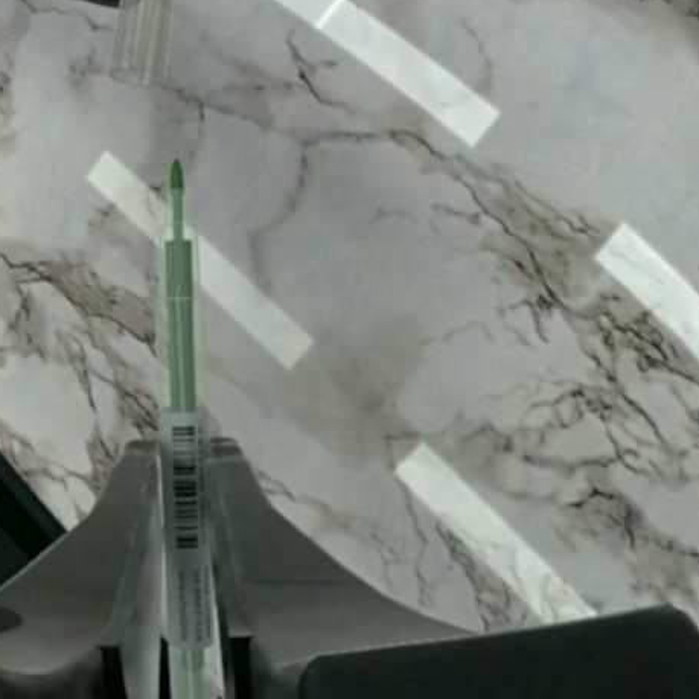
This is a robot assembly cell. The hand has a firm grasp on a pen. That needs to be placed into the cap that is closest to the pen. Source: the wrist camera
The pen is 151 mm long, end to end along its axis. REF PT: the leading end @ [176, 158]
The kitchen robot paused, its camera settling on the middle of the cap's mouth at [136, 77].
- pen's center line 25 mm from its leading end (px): [179, 287]
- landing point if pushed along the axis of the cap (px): [183, 97]
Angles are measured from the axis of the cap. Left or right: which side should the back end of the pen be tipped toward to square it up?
Left
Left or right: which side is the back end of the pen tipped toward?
Right
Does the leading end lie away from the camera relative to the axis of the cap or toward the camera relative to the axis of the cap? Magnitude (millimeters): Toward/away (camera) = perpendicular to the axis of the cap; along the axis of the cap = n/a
8.9 mm away
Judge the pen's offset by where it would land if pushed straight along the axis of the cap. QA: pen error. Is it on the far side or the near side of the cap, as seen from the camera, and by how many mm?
Far side, 8.9 mm
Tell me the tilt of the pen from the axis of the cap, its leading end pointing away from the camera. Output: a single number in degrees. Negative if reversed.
-3
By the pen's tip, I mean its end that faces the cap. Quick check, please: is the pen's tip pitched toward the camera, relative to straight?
Yes
